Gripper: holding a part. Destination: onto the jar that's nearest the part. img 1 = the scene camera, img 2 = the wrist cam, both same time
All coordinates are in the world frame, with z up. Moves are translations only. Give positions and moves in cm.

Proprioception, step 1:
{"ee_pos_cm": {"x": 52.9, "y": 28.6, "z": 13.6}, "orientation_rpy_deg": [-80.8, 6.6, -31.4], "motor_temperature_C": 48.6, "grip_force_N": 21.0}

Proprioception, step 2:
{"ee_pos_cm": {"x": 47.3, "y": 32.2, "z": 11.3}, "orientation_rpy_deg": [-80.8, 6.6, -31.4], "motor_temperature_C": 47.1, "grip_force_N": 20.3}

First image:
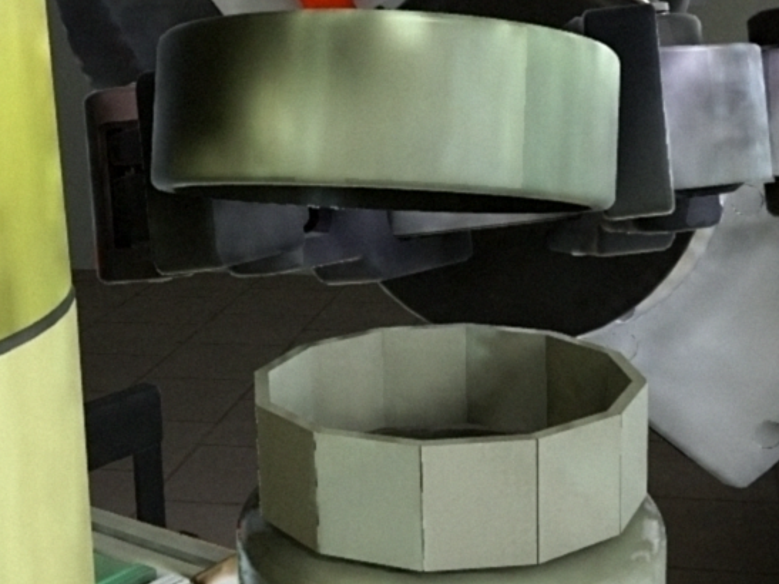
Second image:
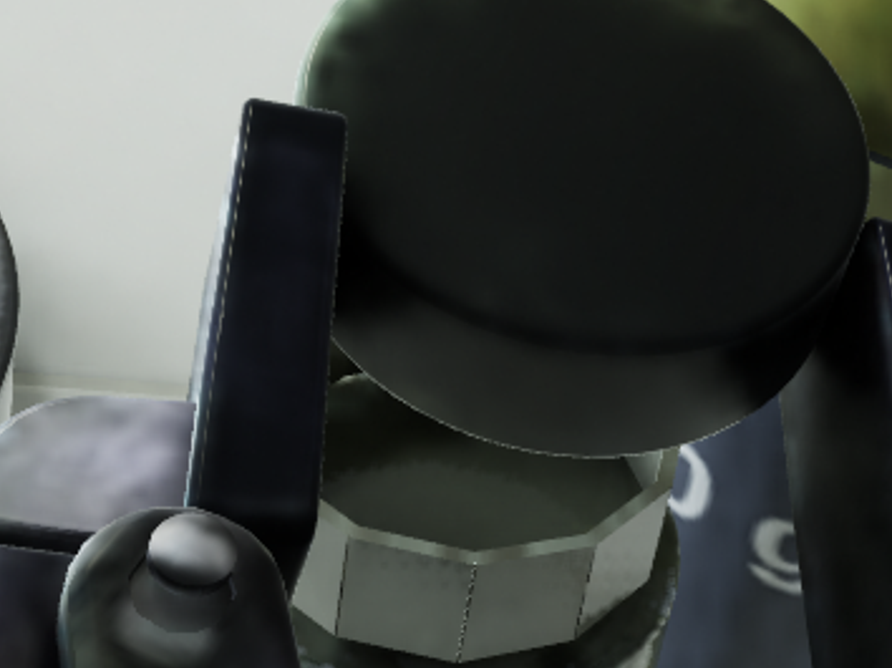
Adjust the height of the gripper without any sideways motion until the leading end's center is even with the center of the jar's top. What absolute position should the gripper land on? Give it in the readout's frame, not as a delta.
{"x": 47.3, "y": 32.2, "z": 9.5}

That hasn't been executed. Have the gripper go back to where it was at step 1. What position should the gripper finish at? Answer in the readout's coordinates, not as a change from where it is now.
{"x": 52.9, "y": 28.6, "z": 13.6}

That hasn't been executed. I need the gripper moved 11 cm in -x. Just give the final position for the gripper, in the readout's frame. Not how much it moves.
{"x": 36.3, "y": 32.2, "z": 11.3}
